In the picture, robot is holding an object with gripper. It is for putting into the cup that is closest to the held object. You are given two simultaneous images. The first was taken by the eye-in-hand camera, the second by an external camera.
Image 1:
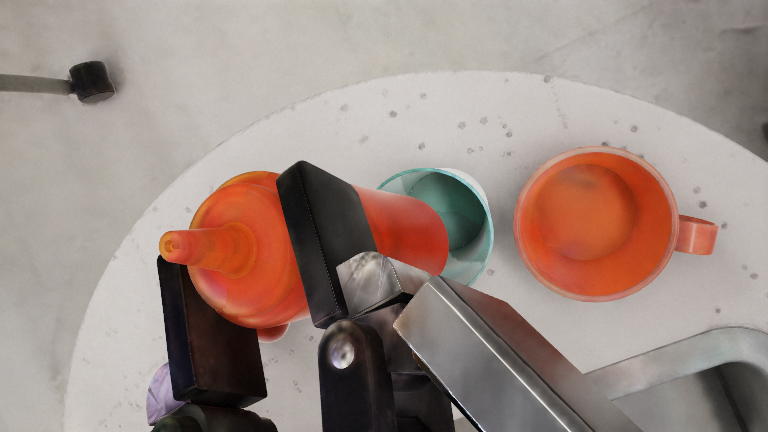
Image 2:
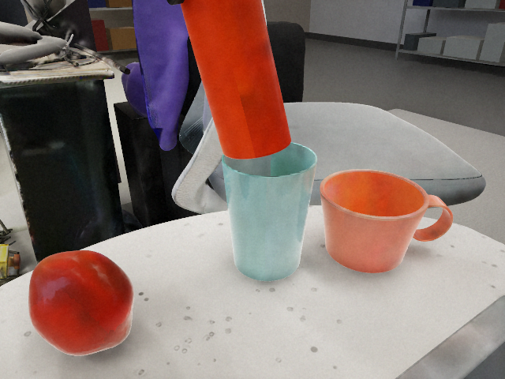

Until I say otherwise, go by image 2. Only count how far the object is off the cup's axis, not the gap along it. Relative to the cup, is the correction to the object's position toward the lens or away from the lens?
Away from the lens
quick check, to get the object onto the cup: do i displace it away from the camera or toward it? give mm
away from the camera, 3.4 mm
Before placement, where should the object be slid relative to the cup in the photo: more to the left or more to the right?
It should be slid more to the right.
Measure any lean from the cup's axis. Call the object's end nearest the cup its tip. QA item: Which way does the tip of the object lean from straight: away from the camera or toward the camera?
The tip leans 4° toward the camera.
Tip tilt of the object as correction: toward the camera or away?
As correction, the tip should be tilted 4° away from the camera.
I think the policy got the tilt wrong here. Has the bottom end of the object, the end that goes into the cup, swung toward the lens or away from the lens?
toward
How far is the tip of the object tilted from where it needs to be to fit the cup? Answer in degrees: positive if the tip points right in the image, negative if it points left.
+10°
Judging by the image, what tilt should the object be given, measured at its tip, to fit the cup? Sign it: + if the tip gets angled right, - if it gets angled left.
-10°
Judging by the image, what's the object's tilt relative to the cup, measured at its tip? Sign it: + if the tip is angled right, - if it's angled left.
10°
